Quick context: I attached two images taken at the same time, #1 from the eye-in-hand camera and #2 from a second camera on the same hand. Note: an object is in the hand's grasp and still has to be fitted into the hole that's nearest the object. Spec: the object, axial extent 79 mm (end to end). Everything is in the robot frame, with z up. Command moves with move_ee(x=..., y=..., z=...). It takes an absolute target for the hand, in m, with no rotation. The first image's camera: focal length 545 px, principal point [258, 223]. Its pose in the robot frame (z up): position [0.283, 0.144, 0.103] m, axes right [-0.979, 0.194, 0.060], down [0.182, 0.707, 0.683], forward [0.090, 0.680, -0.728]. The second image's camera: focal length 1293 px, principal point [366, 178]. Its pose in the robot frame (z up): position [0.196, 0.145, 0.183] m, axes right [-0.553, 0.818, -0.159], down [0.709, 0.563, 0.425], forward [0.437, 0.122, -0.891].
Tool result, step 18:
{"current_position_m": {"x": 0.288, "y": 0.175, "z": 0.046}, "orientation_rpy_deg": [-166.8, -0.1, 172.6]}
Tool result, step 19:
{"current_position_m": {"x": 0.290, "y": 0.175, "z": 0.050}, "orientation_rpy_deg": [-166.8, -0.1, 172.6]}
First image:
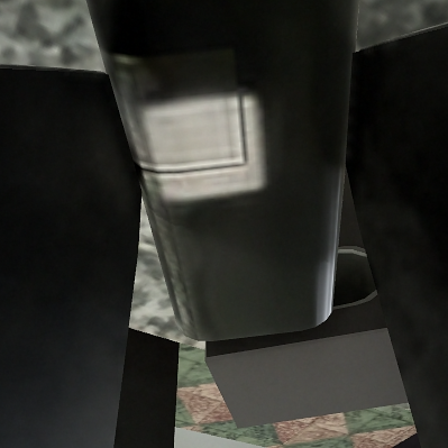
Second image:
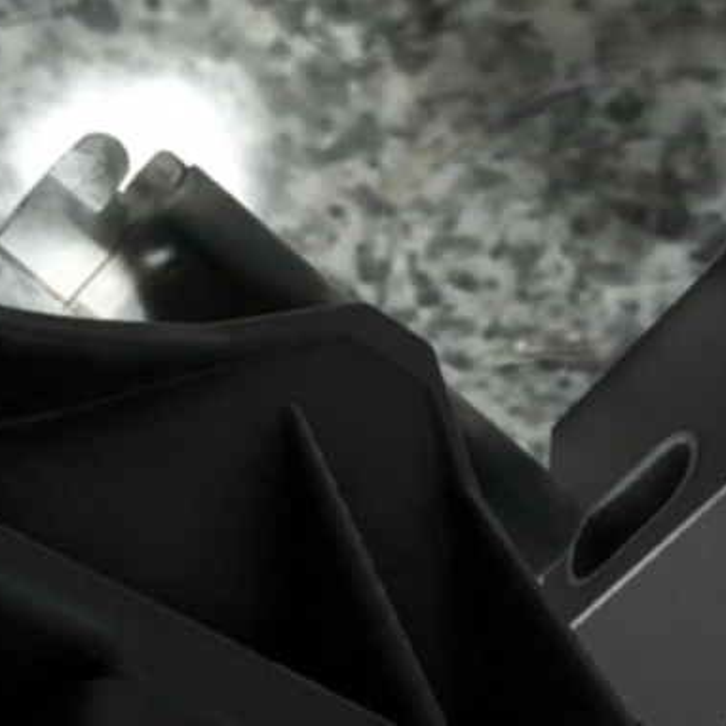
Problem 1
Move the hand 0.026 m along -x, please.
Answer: move_ee(x=0.264, y=0.175, z=0.050)
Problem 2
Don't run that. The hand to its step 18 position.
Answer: move_ee(x=0.288, y=0.175, z=0.046)
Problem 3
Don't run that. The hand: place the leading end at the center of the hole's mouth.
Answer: move_ee(x=0.281, y=0.186, z=0.038)
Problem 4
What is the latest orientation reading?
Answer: [-166.8, -0.1, 172.6]
